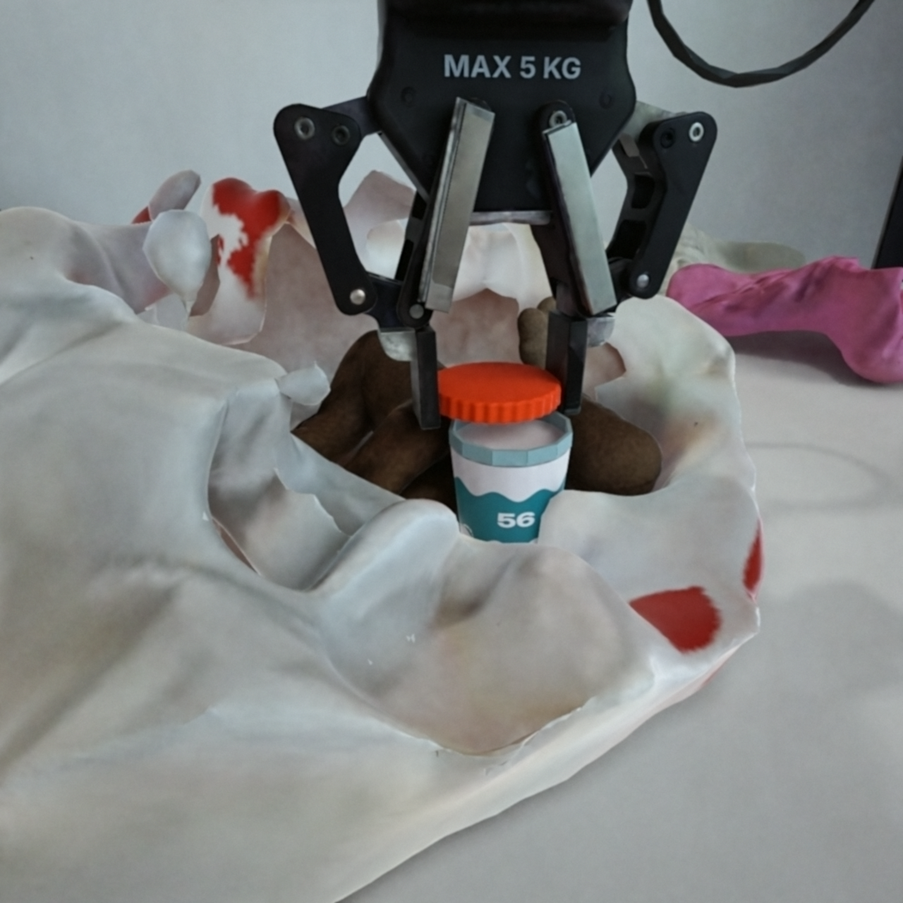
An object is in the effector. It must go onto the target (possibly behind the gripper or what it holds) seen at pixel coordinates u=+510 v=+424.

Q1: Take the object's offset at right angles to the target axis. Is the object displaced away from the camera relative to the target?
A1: Yes
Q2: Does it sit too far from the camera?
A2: Yes.
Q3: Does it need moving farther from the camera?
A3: No.
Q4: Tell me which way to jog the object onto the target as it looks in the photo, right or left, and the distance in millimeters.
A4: Right, 7 millimeters
